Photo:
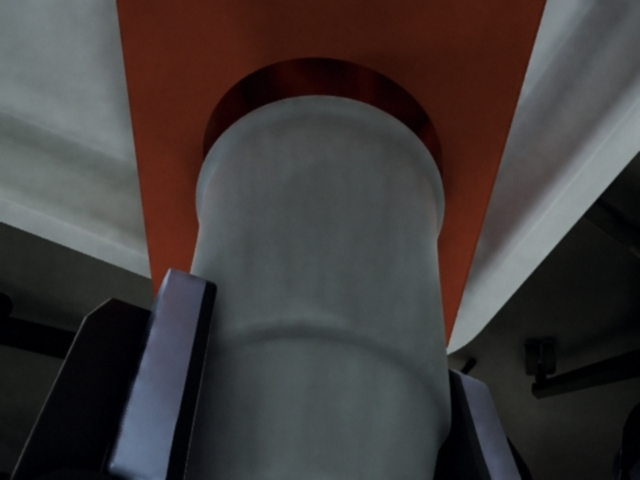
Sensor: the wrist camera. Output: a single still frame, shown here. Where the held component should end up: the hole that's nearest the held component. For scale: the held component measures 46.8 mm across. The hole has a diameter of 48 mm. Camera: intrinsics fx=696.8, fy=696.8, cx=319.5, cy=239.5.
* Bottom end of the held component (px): (319,206)
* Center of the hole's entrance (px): (321,169)
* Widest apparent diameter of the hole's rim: 242 px
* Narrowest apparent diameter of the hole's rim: 199 px
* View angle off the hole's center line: 35°
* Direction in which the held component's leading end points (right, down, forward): [0.04, -0.60, 0.80]
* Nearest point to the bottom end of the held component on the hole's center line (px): (315,197)
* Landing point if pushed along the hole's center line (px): (325,178)
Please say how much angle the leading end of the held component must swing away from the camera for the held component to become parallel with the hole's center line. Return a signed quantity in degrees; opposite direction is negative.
-4
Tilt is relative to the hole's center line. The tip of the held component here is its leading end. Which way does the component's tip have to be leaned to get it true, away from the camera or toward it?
Toward
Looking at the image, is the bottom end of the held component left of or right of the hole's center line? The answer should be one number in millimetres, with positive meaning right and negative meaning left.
1.1
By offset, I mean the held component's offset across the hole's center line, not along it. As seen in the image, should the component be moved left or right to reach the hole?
Left
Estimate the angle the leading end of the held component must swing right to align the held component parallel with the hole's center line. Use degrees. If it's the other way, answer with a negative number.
4
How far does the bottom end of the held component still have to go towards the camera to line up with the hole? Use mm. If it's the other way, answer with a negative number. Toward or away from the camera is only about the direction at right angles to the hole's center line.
2.0
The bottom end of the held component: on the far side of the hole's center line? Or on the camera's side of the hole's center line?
Far side
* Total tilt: 6°
